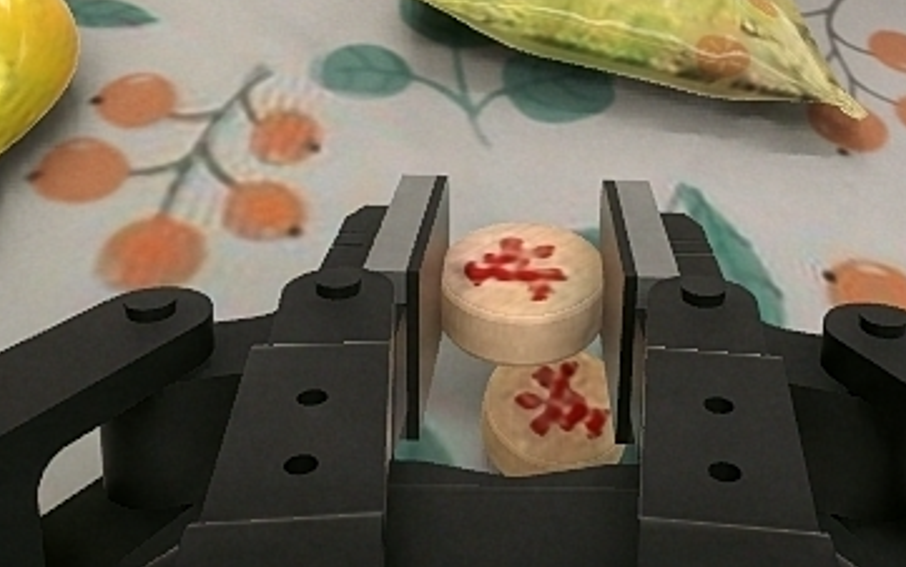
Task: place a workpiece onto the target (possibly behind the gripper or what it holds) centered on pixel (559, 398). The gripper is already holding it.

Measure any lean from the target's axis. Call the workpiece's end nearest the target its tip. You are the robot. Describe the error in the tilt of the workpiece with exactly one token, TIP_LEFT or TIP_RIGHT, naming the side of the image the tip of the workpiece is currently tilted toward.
TIP_RIGHT
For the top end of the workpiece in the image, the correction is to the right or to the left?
right
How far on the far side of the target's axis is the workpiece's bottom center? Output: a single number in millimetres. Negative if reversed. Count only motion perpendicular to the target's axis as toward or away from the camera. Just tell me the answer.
-6
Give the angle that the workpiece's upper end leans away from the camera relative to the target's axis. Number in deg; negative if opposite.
9.8
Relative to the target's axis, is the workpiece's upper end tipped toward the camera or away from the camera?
Away
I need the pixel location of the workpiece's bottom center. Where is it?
(522, 317)
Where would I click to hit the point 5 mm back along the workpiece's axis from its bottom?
(522, 289)
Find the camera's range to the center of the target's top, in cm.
18.3 cm
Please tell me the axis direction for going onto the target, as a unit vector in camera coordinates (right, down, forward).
[-0.15, 0.81, 0.57]
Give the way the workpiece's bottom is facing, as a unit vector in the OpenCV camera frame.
[-0.03, 0.91, 0.41]
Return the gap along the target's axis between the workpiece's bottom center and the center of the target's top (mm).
23 mm
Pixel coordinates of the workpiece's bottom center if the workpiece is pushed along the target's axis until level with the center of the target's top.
(503, 415)
